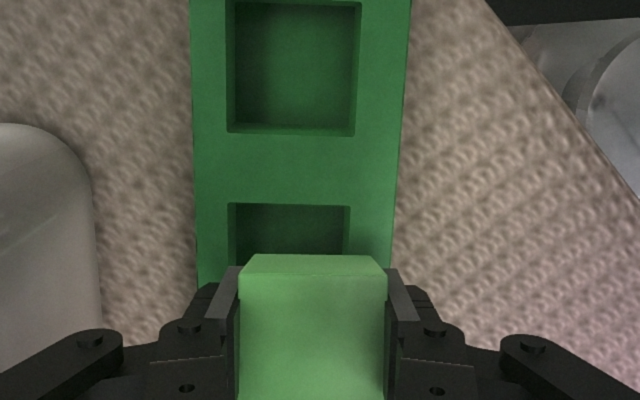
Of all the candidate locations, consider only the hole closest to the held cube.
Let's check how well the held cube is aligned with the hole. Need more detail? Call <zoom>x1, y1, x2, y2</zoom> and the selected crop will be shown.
<zoom>160, 90, 470, 400</zoom>
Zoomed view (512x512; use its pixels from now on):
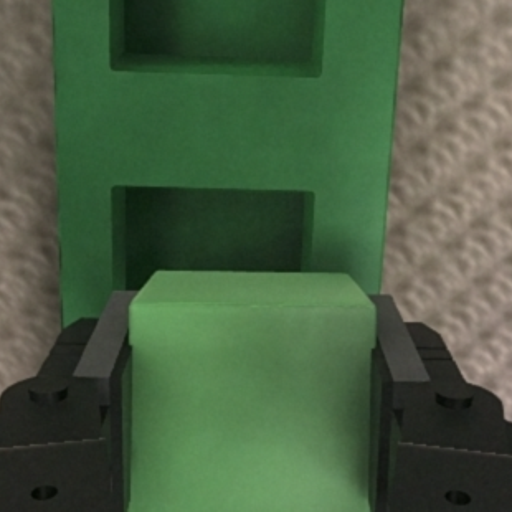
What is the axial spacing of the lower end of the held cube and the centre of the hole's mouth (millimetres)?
9 mm
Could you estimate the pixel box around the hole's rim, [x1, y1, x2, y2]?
[111, 185, 315, 373]
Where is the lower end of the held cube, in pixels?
[250, 368]
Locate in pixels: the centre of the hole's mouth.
[211, 282]
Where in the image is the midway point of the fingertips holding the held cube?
[251, 359]
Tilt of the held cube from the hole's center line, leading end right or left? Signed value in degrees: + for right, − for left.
1
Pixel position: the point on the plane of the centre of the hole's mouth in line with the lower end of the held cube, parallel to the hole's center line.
[249, 345]
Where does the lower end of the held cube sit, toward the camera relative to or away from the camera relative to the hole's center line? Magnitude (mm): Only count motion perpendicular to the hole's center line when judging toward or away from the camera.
Away, 13 mm
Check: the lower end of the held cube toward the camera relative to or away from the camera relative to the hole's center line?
Away
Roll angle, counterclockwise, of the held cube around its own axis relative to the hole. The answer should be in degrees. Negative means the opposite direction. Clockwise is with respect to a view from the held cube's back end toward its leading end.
1
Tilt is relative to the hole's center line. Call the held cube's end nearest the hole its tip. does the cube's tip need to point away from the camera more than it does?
no
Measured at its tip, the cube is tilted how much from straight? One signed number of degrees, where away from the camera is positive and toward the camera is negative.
+15°
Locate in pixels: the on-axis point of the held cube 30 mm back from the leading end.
[251, 414]
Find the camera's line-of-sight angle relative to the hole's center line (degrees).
23°
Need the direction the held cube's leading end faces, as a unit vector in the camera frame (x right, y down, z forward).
[-0.02, -0.03, 1.00]
